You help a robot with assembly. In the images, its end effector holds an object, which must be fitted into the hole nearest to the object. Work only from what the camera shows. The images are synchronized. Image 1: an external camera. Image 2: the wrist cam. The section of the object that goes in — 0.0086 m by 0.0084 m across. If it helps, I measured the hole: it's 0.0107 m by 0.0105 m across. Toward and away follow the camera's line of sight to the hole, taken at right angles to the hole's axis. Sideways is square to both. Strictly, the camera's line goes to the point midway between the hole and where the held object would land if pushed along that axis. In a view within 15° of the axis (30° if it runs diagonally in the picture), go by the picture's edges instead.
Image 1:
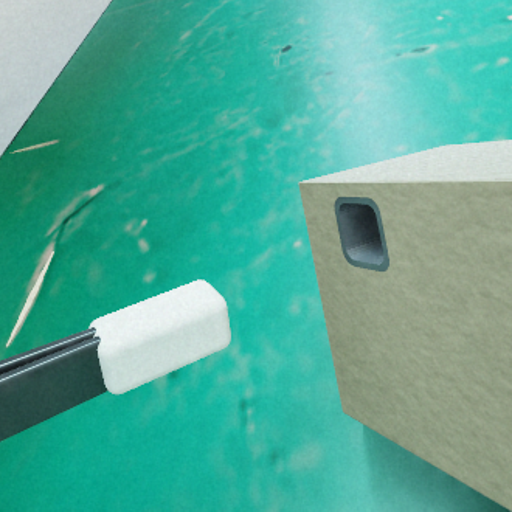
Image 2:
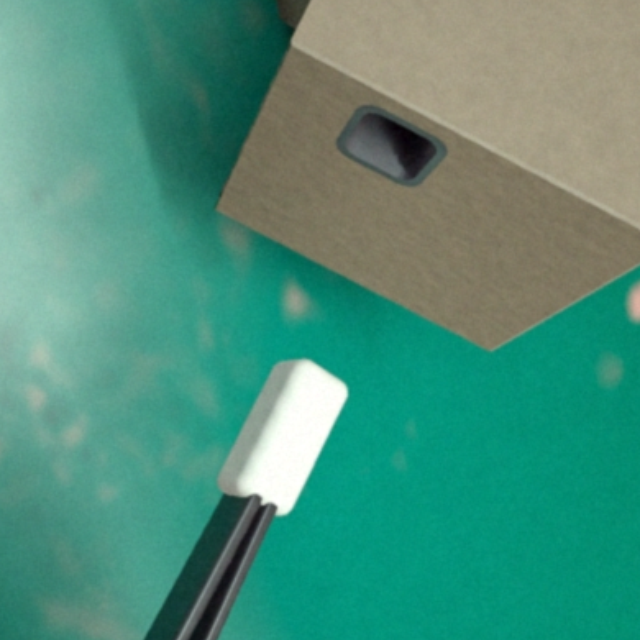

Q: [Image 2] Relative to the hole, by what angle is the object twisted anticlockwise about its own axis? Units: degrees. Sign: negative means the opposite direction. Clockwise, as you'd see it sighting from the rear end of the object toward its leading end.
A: -17
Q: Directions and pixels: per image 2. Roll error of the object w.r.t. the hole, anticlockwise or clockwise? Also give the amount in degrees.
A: 17 degrees clockwise
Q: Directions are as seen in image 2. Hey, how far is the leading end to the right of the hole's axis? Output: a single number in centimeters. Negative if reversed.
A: 0.32
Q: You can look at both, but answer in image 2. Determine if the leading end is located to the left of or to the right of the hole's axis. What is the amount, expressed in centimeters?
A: 0.32 cm right
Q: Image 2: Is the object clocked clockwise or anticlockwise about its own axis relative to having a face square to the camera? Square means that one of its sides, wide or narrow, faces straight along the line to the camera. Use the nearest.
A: Clockwise
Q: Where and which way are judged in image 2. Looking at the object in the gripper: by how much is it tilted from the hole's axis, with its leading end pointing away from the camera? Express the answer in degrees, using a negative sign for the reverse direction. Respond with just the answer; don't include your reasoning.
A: -4
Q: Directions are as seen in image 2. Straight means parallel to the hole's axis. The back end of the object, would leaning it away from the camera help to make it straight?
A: No
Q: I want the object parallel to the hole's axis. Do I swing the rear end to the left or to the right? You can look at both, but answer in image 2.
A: Right
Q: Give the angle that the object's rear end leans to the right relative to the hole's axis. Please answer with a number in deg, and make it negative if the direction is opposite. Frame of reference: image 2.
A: -2
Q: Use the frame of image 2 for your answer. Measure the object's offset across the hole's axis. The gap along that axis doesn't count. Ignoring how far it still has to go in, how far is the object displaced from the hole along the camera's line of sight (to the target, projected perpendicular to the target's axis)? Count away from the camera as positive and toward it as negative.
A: +4.2 mm
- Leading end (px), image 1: (220, 309)
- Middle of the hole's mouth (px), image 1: (360, 233)
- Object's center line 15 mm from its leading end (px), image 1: (125, 348)
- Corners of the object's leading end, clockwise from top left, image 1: (204, 273), (229, 297), (236, 348), (211, 320)
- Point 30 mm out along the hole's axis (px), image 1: (209, 280)
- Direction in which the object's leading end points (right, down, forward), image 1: [0.89, -0.25, 0.39]
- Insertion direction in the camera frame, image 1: [0.89, -0.18, 0.42]
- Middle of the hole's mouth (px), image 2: (389, 147)
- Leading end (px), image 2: (314, 371)
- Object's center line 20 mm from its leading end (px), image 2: (244, 510)
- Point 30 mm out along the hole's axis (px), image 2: (298, 344)
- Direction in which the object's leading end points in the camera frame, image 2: [0.46, -0.88, 0.15]
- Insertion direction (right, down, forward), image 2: [0.42, -0.88, 0.21]
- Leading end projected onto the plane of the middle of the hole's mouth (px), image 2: (404, 174)
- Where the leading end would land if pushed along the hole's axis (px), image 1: (378, 255)
